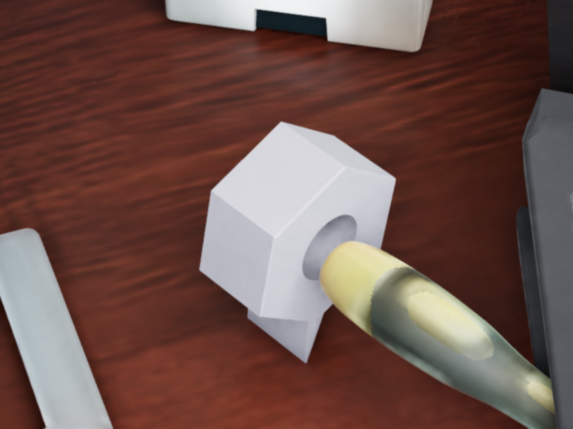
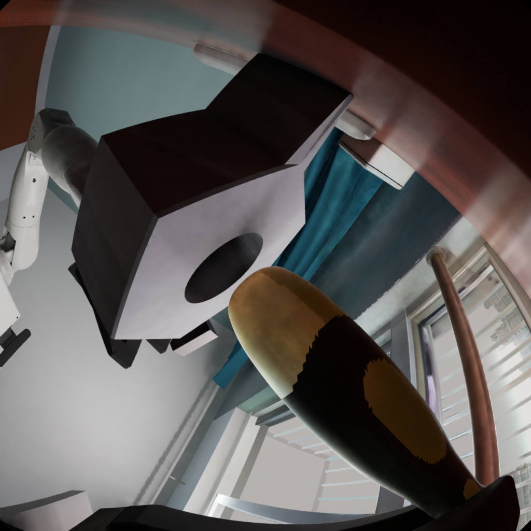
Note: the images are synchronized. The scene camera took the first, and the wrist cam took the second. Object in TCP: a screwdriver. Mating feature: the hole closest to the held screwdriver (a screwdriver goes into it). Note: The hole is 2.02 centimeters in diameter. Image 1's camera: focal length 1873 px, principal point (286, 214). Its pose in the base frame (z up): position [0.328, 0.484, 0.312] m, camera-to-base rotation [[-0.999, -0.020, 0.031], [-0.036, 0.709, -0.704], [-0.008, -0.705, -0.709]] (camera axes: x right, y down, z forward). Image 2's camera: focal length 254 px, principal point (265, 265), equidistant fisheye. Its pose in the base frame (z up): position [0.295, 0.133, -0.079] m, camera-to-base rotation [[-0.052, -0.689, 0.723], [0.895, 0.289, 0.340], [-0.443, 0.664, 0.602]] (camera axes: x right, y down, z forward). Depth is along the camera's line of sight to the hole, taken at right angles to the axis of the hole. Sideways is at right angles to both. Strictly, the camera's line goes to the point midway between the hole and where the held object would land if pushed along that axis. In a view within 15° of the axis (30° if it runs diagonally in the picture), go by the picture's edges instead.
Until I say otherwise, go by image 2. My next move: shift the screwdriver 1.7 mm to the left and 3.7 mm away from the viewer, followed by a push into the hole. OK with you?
Not yet. That move goes the wrong way. Tilt the screwdriver's back end 6° away from the viewer, pivoting on its leading end. Shift the screwdriver 1.7 mm to the left and 3.7 mm toward the viewer. Then slide it straight in.
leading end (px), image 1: (331, 260)
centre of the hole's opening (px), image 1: (329, 247)
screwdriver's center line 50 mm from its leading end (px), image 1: (483, 365)
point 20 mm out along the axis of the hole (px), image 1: (384, 287)
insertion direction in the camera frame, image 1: [-0.69, -0.51, 0.51]
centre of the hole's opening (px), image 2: (225, 270)
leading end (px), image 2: (249, 284)
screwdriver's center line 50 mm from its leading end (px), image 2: (409, 453)
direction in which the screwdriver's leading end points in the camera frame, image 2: [-0.64, -0.67, 0.38]
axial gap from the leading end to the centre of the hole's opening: 4.4 mm
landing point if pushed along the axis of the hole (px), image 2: (236, 269)
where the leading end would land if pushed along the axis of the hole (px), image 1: (319, 251)
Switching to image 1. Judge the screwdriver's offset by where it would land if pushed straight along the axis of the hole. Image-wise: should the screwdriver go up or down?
Up
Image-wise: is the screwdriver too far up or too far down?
Too far down
